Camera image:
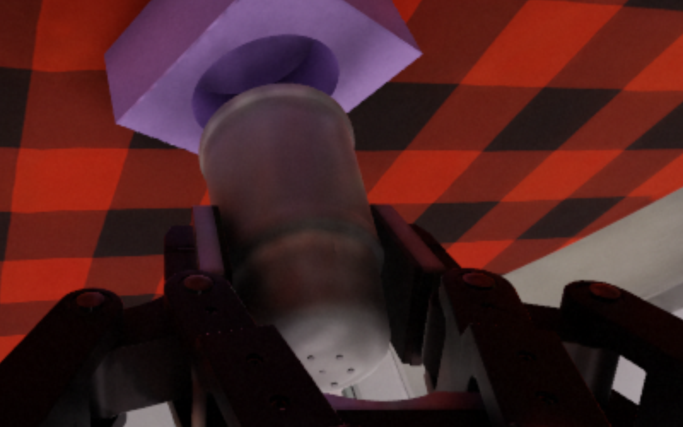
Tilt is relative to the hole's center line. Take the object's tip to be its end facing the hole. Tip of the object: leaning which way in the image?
Right

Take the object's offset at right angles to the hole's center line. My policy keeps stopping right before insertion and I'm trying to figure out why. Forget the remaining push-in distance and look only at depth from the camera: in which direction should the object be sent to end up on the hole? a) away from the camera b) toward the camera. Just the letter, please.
b

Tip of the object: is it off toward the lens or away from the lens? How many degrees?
Away from the lens, 16°

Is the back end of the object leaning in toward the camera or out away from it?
toward

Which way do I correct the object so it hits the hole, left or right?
right

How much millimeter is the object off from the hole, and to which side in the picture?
2.6 mm to the left

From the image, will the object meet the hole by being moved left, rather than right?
No
